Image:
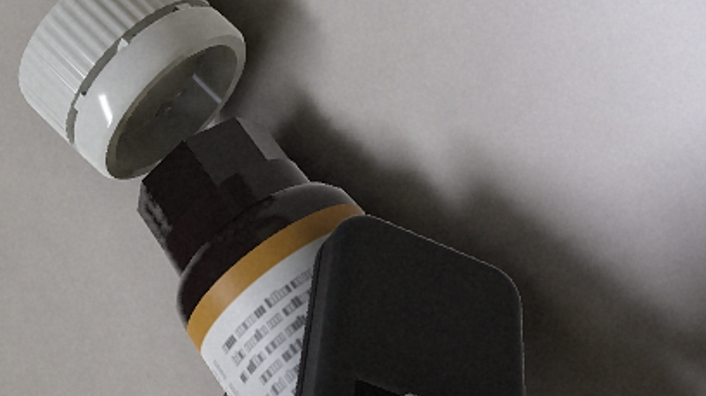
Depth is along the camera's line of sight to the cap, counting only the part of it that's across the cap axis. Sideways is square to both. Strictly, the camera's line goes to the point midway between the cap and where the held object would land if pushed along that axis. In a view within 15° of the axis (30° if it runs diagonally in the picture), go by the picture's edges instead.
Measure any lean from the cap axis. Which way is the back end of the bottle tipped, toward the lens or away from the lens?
Toward the lens
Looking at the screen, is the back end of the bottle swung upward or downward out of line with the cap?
downward
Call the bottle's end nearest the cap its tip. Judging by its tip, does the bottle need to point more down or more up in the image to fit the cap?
down
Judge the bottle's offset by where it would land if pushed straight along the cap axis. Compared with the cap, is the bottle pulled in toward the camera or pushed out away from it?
Pushed out
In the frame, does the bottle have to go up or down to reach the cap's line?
It has to go up in the frame.
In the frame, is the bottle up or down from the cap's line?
It's down from the line in the frame.
